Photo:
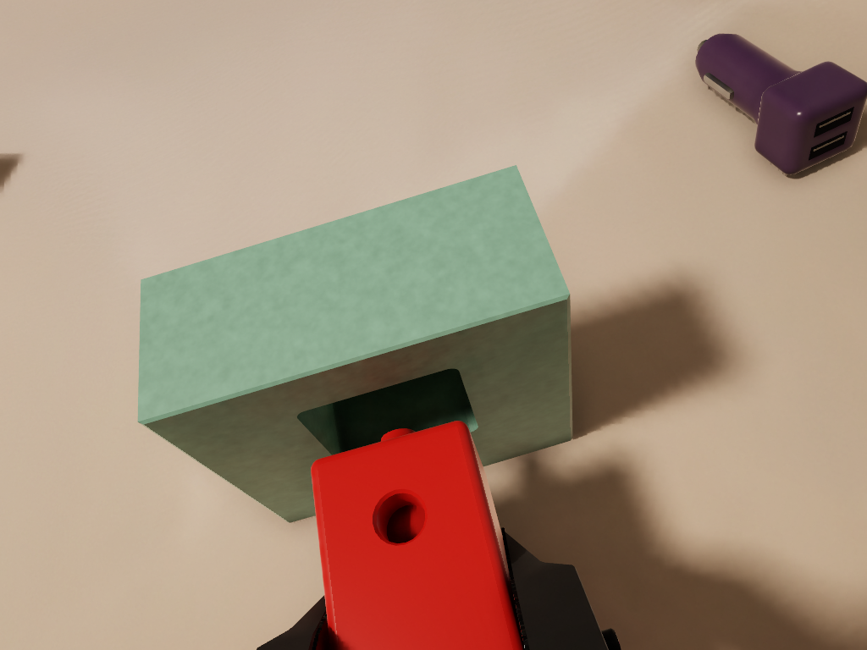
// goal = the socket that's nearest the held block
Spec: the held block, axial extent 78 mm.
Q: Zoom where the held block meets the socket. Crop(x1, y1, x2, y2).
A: crop(150, 200, 600, 650)
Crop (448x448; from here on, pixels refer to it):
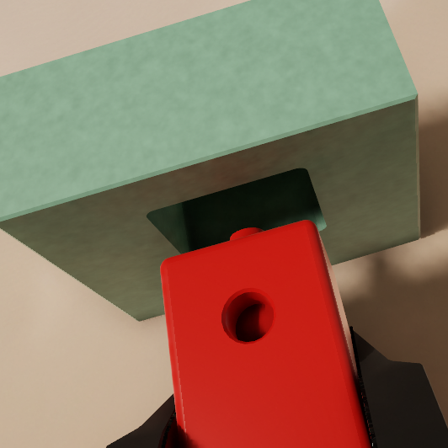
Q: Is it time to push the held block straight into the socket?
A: Not yet. Shift the held block 2.4 mm closer to the camera. Then guide it straight in.
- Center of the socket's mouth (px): (243, 221)
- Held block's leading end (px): (246, 232)
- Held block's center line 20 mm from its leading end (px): (262, 312)
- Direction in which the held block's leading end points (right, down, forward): [-0.20, -0.81, 0.55]
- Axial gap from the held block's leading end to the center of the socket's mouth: 1.7 mm
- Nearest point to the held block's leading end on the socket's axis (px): (245, 228)
